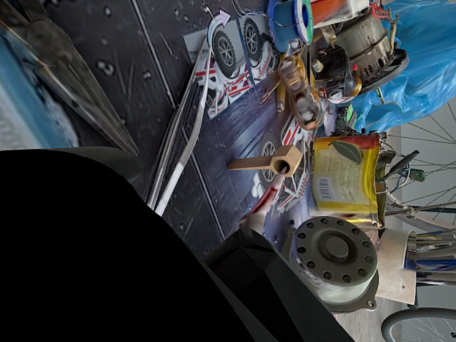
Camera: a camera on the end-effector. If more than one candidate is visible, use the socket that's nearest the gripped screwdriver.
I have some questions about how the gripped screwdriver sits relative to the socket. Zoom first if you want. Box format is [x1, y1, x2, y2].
[240, 130, 340, 230]
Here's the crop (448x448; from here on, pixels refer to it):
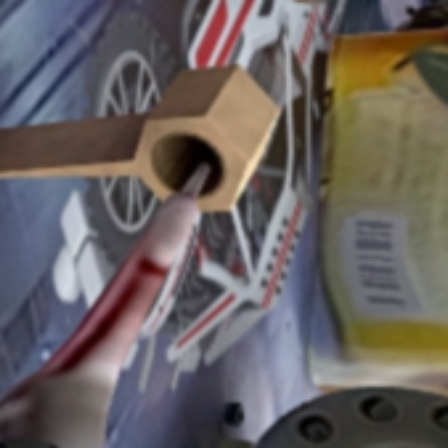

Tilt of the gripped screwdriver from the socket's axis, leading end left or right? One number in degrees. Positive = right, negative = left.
-0.8

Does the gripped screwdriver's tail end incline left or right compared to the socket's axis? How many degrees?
0.8 degrees right

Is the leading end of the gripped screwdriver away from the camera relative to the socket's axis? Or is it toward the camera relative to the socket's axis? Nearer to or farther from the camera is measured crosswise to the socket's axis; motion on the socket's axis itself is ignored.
Toward

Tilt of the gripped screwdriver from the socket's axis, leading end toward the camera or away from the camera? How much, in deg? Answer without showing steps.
0.4 degrees away

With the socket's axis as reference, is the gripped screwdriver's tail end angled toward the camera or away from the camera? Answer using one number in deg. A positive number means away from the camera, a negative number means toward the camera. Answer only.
-0.4
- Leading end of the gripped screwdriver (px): [205, 166]
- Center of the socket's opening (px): [188, 166]
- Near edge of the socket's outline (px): [203, 141]
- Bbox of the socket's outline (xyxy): [154, 135, 222, 196]
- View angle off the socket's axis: 36.7 degrees
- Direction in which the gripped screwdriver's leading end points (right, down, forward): [0.45, -0.52, 0.73]
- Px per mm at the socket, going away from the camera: 5.5
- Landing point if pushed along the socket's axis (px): [206, 164]
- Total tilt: 0.9 degrees
